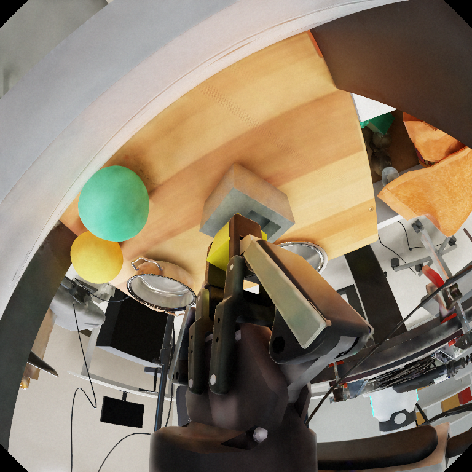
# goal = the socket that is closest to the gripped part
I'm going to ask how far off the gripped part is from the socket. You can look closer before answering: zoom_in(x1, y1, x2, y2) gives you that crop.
zoom_in(190, 160, 340, 310)
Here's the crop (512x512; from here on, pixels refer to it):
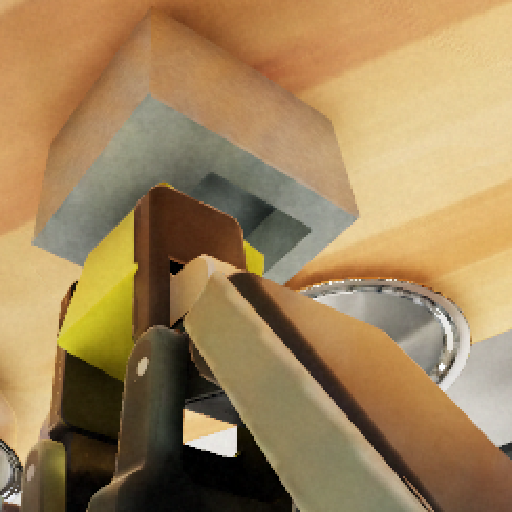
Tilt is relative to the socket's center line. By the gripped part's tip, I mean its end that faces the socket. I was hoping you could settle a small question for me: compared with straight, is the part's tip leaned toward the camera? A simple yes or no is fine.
No
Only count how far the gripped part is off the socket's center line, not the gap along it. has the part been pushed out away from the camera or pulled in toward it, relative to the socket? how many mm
pulled in toward the camera, 5 mm
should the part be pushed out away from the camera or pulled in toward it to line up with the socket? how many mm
pushed out away from the camera, 5 mm
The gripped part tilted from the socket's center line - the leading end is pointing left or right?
right
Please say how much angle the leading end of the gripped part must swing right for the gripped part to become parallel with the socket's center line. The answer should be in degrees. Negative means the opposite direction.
-9
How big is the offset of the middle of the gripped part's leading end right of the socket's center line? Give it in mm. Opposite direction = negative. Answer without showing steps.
-11
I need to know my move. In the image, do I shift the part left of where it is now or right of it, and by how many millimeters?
Right of it, 11 mm
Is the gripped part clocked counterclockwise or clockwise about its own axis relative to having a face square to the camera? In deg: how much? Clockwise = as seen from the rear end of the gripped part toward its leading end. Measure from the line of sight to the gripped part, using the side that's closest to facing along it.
clockwise, 29°
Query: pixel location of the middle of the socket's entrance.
(223, 241)
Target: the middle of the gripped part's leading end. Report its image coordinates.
(174, 254)
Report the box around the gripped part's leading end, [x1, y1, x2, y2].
[86, 177, 266, 321]
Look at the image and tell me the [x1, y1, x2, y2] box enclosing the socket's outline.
[133, 170, 313, 301]
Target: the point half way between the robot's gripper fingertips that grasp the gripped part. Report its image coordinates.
(152, 262)
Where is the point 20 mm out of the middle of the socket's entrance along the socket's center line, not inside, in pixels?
(228, 305)
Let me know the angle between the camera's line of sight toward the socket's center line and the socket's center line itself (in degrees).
44°
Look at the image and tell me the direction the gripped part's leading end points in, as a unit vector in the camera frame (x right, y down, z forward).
[0.16, -0.63, 0.76]
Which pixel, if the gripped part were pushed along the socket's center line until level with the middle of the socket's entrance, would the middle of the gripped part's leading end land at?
(174, 230)
